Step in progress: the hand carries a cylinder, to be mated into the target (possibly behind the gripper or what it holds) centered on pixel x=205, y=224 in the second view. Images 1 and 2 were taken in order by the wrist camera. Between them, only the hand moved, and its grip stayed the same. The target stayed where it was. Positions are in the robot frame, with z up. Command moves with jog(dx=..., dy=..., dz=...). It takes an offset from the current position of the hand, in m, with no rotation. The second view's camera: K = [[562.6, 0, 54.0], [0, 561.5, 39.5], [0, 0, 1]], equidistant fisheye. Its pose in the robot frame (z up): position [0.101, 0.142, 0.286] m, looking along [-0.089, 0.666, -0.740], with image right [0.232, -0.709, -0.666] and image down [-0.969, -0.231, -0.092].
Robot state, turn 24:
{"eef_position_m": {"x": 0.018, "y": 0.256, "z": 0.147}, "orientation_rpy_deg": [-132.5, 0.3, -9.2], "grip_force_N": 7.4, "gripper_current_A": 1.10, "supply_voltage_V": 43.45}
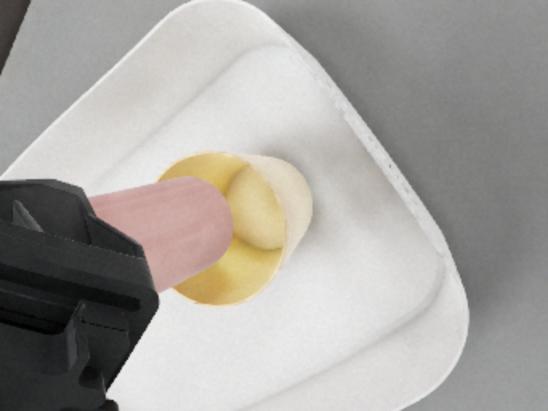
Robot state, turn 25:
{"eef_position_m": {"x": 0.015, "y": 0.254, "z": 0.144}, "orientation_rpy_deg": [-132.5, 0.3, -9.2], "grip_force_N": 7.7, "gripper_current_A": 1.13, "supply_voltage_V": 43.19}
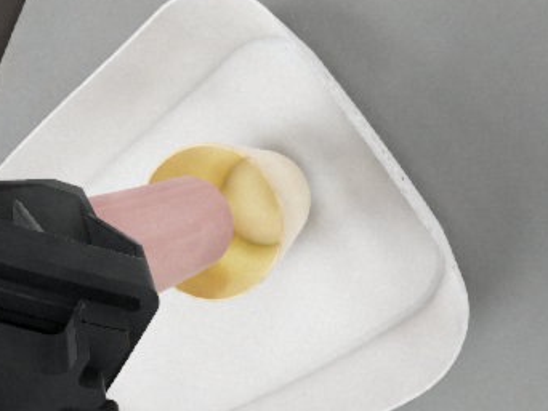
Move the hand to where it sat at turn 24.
jog(dx=0.003, dy=0.002, dz=0.003)
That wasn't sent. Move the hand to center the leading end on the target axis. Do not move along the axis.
jog(dx=0.000, dy=-0.005, dz=0.000)
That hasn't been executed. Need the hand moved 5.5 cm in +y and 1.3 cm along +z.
jog(dx=0.000, dy=0.055, dz=0.013)
